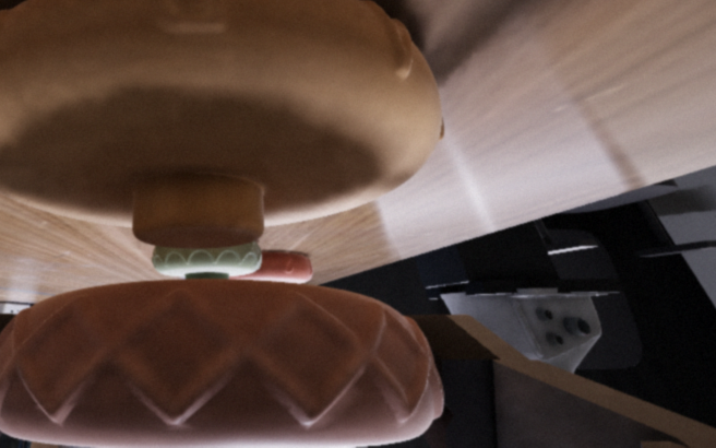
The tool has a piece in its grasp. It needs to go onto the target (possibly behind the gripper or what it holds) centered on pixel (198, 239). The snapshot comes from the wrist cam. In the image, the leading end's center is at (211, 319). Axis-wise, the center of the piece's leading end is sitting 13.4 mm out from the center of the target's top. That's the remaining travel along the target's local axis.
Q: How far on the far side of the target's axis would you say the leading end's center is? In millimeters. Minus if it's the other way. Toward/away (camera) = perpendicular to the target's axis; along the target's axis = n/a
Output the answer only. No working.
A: 11.4
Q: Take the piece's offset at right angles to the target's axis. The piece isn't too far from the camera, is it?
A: Yes, it is.
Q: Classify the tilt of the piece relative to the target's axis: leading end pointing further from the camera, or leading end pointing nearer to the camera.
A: further
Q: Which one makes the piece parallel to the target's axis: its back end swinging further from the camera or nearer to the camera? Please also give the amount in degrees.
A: further, 9°
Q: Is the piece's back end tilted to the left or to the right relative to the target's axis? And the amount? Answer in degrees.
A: left, 1°
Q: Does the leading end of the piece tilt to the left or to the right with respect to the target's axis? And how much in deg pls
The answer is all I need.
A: right, 1°
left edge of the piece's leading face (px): (38, 317)
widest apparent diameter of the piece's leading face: 370 px
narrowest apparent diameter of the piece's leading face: 68 px
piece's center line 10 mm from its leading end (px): (211, 381)
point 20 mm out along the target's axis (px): (197, 366)
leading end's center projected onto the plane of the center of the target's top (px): (210, 248)
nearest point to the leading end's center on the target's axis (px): (198, 319)
